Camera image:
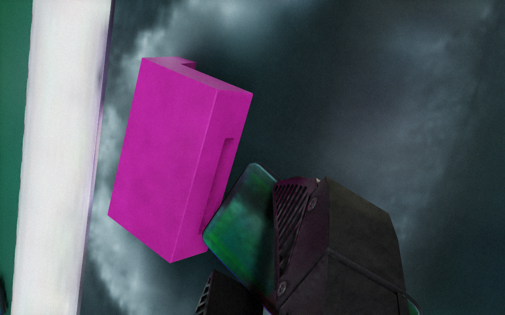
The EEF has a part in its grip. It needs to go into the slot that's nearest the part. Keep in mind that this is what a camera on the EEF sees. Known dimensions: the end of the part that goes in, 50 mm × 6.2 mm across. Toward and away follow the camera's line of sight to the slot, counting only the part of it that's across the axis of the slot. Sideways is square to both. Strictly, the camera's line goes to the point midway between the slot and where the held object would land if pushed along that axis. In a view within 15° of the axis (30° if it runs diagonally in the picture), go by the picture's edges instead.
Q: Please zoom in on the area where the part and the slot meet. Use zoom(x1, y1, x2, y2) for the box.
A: zoom(100, 80, 310, 290)
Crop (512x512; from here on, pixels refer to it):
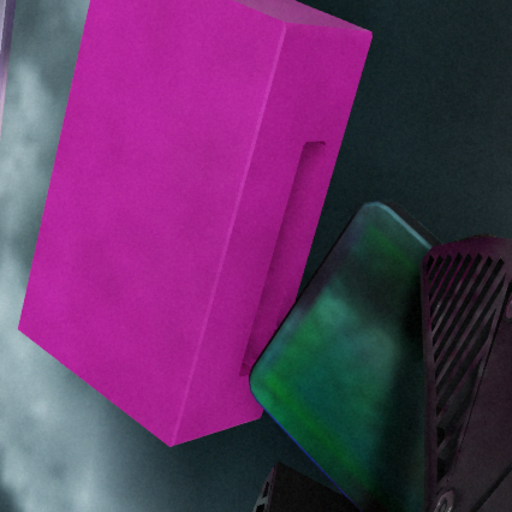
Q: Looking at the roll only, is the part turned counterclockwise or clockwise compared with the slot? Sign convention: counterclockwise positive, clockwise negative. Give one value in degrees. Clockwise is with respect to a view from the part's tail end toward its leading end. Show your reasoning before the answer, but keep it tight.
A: Across its leading end, its midline runs from [251, 375] to [372, 196]
Matched to the slot, that would run from [255, 374] to [368, 196]
So it's rolled about 3° clockwise
Answer: -3
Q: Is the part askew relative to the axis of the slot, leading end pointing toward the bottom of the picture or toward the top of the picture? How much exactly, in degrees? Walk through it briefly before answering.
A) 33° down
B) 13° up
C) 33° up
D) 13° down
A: Leading end at [309, 289]
20 mm back along its center line: [381, 359]
If it were straight, that would be at [388, 335]
The difference has a component of 24.2 px toward the bottom of the picture
At about 5.41 px/mm, that's 24.2 / 5.41 = 4.5 mm
Its tail end leans asin(4.5 / 20) = 13° that way, so its leading end points toward the top of the picture
Answer: B
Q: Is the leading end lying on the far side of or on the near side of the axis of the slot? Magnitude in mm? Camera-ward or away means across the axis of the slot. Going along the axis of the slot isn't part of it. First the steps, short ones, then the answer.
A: Leading end at [309, 289], slot at [282, 261]
Gap along the axis ≈ 9.1 mm
Pushed straight in, it lands at [276, 269]
Its miss has a component of 1.2 px to the near side
Scale that way ≈ 2.86 px/mm
Offset = 1.2 / 2.86 = 0.4 mm
Answer: Near side, 0.4 mm
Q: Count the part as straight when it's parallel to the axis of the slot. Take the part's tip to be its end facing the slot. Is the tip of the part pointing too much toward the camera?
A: Yes
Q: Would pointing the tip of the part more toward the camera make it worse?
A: Yes
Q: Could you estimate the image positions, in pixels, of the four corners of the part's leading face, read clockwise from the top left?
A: [363, 196], [380, 195], [261, 372], [242, 378]
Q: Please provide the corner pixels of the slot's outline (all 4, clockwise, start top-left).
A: [304, 141], [329, 141], [262, 371], [237, 377]
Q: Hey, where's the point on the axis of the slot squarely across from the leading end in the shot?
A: [315, 280]
